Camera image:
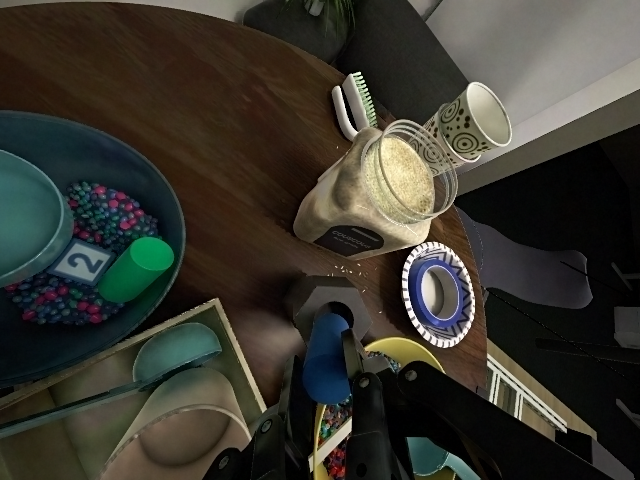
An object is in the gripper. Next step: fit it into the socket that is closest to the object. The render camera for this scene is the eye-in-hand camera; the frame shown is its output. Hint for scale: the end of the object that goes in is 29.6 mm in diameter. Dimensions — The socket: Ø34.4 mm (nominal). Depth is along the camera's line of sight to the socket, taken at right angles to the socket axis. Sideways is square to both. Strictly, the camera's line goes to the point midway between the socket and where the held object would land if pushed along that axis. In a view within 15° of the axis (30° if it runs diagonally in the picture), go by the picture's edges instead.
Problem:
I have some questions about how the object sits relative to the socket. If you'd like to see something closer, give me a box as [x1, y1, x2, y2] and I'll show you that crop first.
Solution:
[260, 300, 400, 440]
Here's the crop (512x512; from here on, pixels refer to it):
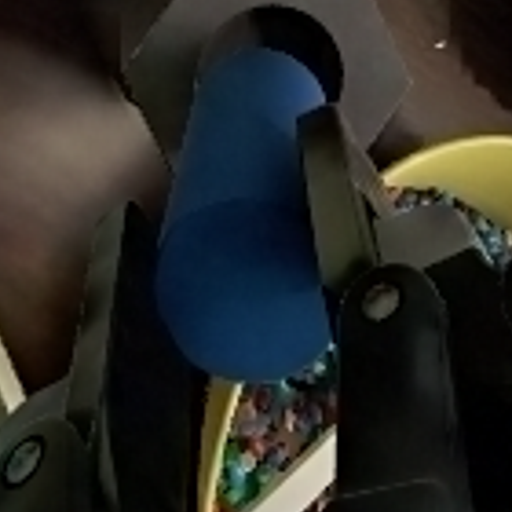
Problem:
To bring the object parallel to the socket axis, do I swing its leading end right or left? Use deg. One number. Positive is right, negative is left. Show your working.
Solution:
Leading end at (259, 112)
50 mm back along its center line: (249, 253)
If it were straight, that would be at (309, 251)
The difference has a component of 56.6 px left
At about 6.26 px/mm, that's 56.6 / 6.26 = 9.0 mm
Its back end leans asin(9.0 / 50) = 10° that way, so its leading end points right
=> -10
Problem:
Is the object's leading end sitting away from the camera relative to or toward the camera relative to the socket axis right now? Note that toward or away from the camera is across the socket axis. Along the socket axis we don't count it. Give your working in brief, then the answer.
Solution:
Leading end at (259, 112), socket at (269, 78)
Gap along the axis ≈ 7.4 mm
Pushed straight in, it lands at (254, 97)
Its miss has a component of 11.5 px away from the camera
Scale that way ≈ 4.2 px/mm
Offset = 11.5 / 4.2 = 2.7 mm
=> Away
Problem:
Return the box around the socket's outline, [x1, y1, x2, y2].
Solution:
[194, 4, 343, 152]
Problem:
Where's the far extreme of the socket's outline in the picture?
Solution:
(295, 146)
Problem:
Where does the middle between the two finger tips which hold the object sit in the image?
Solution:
(241, 205)
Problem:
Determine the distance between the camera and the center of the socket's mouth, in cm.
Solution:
20.5 cm
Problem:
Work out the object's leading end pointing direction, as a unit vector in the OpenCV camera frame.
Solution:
[0.08, -0.06, 0.99]
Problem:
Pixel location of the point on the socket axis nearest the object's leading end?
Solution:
(275, 92)
